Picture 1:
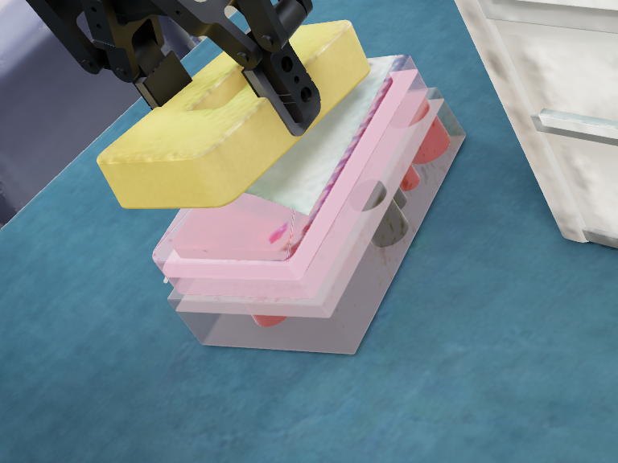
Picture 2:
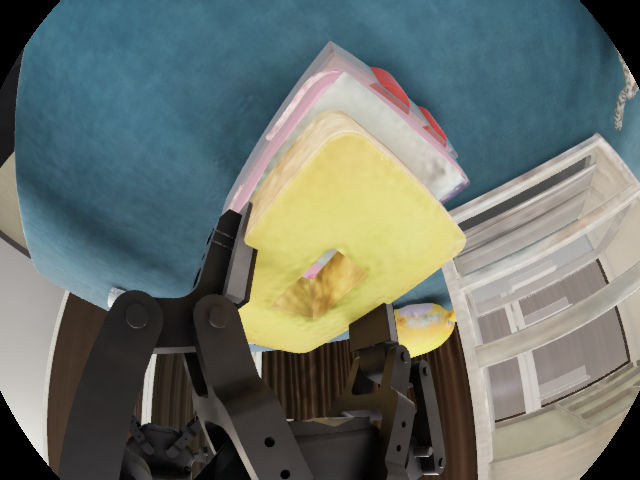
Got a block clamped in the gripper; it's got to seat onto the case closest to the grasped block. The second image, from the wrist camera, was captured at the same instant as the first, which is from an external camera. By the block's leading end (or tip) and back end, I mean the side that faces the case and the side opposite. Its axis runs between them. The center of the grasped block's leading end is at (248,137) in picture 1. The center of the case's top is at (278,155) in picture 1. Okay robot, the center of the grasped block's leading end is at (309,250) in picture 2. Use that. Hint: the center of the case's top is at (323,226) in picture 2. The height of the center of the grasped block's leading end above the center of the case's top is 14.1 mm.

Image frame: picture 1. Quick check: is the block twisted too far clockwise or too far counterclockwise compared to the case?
clockwise
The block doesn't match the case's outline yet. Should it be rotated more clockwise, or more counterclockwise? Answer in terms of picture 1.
It should be rotated more counterclockwise.
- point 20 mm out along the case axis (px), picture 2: (326,261)
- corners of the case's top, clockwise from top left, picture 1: (270,66), (410,52), (288,263), (142,261)
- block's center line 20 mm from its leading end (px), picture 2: (313,285)
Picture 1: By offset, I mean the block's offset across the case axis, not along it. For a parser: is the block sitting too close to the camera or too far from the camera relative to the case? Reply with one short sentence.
It is too far from the camera.
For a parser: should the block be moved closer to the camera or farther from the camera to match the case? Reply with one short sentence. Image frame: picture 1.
It should be moved closer to the camera.
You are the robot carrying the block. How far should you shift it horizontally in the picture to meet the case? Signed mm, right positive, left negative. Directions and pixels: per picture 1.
+6.9 mm
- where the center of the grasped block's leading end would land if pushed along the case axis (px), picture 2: (308,225)
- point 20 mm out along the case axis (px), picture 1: (257,121)
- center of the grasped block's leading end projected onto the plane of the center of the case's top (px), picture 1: (264,161)
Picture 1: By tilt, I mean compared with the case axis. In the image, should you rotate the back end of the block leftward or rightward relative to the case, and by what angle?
Leftward, 6°
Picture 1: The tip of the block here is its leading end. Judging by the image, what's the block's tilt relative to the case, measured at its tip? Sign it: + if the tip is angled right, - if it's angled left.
-6°
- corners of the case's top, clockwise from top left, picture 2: (340,65), (472,185), (317,289), (211,260)
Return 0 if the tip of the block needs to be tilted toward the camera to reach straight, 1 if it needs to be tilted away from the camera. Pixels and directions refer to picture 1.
1
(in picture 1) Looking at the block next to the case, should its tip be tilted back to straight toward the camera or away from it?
Its tip should be tilted back away from the camera.
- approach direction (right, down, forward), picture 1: [0.45, 0.69, 0.57]
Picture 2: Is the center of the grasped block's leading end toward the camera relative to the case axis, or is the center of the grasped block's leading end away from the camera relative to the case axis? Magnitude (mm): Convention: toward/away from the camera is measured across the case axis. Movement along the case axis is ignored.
toward, 1.1 mm
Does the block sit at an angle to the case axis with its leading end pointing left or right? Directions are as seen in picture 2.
left
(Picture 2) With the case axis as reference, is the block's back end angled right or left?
right
